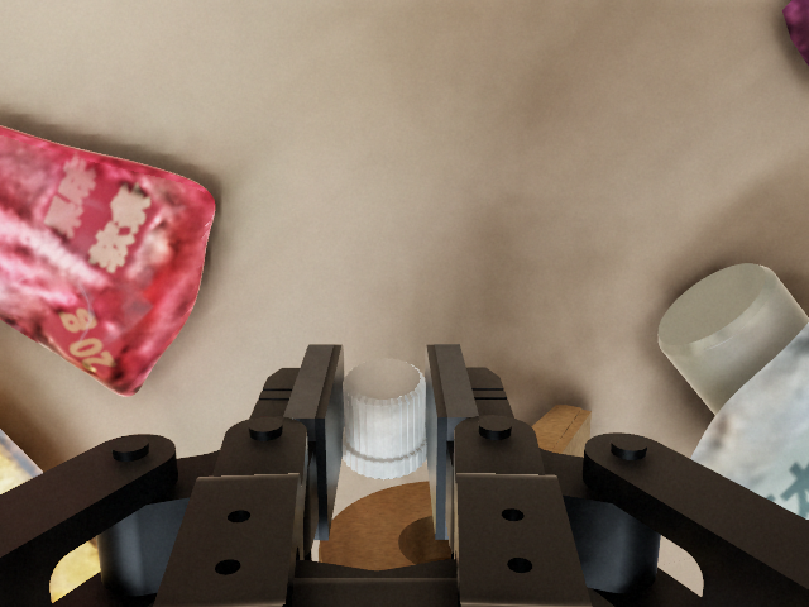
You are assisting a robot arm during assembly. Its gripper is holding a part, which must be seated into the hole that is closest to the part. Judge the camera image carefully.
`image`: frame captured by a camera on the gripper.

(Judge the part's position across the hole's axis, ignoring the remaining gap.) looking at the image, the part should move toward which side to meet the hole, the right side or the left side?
the right side
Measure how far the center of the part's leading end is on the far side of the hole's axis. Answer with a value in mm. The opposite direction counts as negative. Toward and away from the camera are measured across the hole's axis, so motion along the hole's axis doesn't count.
+2
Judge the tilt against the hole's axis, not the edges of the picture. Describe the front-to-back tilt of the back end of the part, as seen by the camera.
Leaning toward the camera
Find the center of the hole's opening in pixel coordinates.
(451, 541)
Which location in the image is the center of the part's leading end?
(385, 451)
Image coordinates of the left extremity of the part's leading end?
(340, 451)
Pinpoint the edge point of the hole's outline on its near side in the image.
(453, 573)
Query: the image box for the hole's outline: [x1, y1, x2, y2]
[398, 514, 504, 572]
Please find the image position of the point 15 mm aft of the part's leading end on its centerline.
(385, 390)
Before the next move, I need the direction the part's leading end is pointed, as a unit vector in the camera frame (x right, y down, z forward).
[-0.01, 0.88, 0.48]
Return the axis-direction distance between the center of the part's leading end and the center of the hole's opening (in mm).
19 mm
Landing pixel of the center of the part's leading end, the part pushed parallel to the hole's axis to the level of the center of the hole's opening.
(386, 535)
